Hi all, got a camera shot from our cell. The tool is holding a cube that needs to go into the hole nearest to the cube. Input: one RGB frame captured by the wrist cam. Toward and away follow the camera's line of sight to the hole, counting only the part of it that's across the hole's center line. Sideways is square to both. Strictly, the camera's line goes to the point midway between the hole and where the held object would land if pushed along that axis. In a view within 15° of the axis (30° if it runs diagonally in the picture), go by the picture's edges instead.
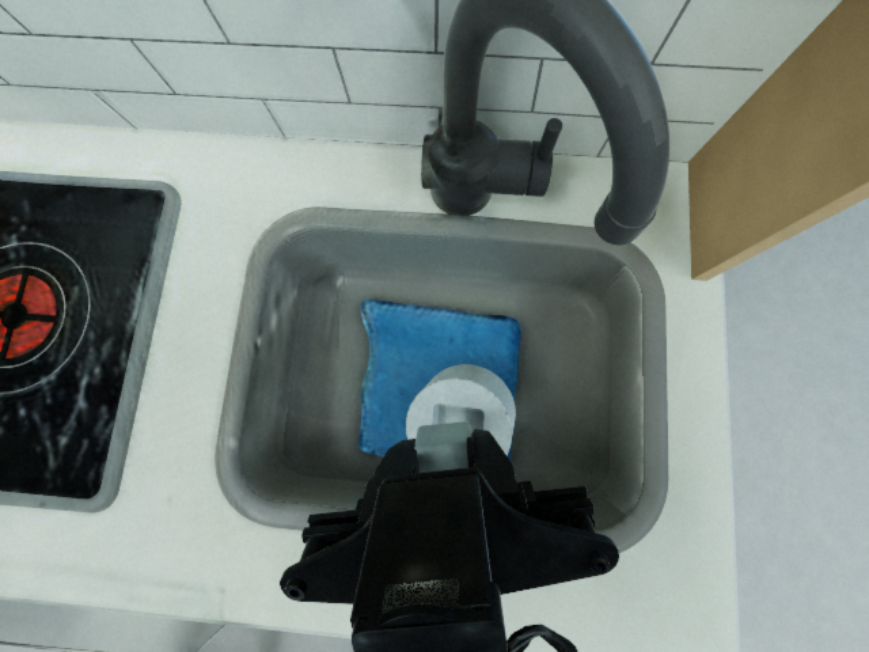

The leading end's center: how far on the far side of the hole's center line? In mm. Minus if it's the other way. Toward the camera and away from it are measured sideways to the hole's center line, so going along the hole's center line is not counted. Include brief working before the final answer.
Leading end at (446, 447), hole at (457, 431)
Gap along the axis ≈ 30.3 mm
Pushed straight in, it lands at (458, 424)
Its miss has a component of 6.4 px to the near side
Scale that way ≈ 1.76 px/mm
Offset = 6.4 / 1.76 = 3.6 mm
Answer: -3.6
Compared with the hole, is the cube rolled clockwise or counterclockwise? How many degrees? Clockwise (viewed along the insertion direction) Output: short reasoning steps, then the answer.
Across its leading end, its midline runs from (420, 449) to (472, 444)
Matched to the hole, that would run from (420, 445) to (472, 448)
So it's rolled about 10° counterclockwise
Answer: counterclockwise, 10°
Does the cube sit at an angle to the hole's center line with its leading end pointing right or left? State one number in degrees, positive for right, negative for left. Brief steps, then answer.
Leading end at (446, 447)
20 mm back along its center line: (446, 468)
If it were straight, that would be at (436, 465)
The difference has a component of 9.5 px right
At about 2.41 px/mm, that's 9.5 / 2.41 = 3.9 mm
Its rear end leans asin(3.9 / 20) = 11° that way, so its leading end points left
Answer: -11
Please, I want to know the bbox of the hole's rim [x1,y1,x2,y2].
[430, 403, 484, 459]
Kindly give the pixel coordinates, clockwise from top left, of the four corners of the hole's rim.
(433, 403), (484, 409), (480, 459), (430, 451)
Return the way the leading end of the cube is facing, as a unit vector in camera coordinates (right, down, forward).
[0.04, -0.18, 0.98]
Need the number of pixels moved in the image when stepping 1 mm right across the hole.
1.9
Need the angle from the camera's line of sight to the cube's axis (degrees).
26°
